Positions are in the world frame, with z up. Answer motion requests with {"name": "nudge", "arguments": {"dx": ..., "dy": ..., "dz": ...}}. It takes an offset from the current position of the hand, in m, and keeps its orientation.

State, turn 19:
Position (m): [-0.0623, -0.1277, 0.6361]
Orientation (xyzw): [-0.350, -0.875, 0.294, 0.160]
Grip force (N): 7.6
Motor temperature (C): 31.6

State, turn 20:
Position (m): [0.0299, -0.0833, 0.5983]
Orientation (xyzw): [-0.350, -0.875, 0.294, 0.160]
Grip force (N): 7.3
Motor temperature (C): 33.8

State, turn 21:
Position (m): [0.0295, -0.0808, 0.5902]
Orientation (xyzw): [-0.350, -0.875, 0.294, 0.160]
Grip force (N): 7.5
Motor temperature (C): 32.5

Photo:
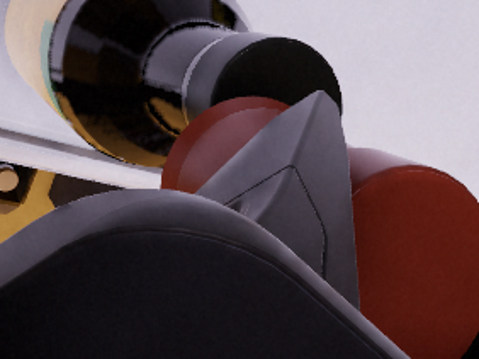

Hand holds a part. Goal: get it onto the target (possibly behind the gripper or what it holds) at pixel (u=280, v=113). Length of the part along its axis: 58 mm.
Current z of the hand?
0.5902
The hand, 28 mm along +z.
{"name": "nudge", "arguments": {"dx": 0.0000, "dy": 0.0000, "dz": 0.0280}}
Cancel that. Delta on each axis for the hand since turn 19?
[0.0918, 0.0469, -0.0459]
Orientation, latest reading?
[-0.350, -0.875, 0.294, 0.160]
